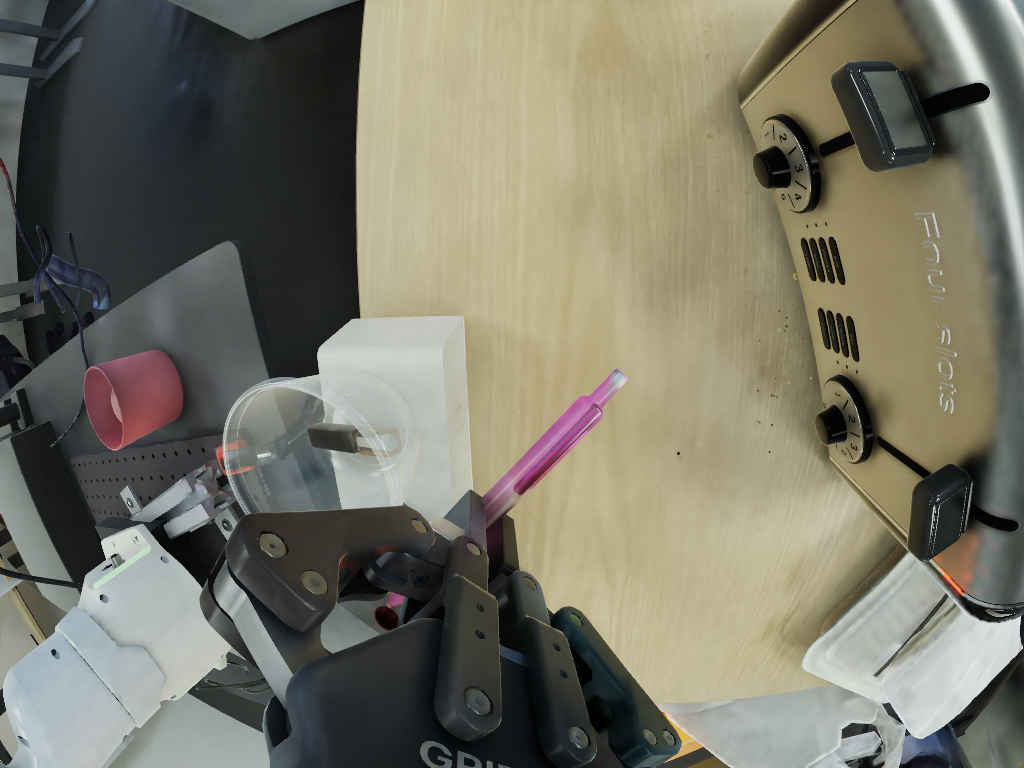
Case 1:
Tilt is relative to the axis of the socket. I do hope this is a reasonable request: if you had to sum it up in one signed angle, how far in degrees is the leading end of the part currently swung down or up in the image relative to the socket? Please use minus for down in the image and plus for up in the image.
-2°
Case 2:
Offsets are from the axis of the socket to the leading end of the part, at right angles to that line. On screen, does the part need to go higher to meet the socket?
No
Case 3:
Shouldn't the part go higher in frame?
No
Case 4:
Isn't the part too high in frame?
Yes
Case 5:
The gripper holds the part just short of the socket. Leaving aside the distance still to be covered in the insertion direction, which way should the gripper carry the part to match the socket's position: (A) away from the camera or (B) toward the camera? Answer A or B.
B
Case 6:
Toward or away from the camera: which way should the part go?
Toward the camera
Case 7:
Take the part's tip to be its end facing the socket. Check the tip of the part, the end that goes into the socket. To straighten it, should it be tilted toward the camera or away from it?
Away from it
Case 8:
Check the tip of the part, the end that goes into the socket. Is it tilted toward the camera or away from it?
Toward the camera
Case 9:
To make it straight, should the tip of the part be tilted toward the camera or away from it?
The tip should be tilted 5° away from the camera.
